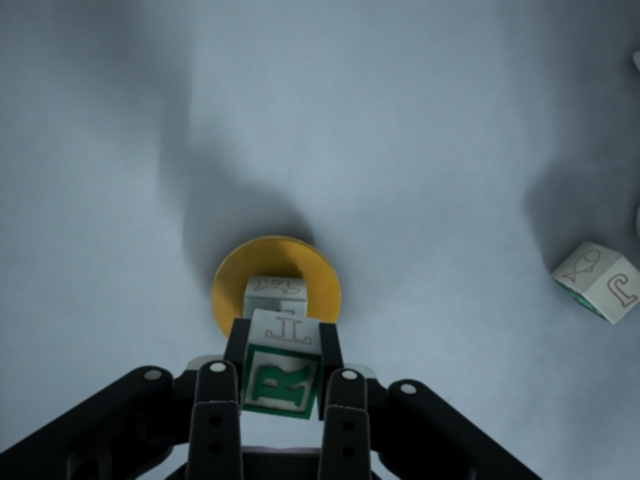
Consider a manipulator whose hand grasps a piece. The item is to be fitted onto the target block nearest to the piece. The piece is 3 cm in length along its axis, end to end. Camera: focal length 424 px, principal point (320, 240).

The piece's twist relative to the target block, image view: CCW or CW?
CW
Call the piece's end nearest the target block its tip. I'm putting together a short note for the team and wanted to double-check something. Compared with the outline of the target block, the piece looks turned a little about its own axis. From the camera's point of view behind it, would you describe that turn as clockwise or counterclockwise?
Clockwise
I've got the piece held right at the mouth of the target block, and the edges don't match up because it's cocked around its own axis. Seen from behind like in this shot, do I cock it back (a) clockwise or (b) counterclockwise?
b
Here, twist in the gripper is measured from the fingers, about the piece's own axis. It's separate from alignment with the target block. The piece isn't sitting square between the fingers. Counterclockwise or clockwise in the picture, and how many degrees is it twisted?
Clockwise, 7°
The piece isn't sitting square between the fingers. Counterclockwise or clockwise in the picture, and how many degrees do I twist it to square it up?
Counterclockwise, 7°
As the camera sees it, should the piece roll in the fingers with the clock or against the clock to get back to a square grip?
against the clock
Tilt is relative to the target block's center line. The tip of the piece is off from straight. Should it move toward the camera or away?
away
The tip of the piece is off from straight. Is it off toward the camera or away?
toward
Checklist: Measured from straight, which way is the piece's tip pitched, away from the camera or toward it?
The tip is pitched 2° toward the camera.
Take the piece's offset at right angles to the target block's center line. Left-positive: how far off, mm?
-4.4 mm
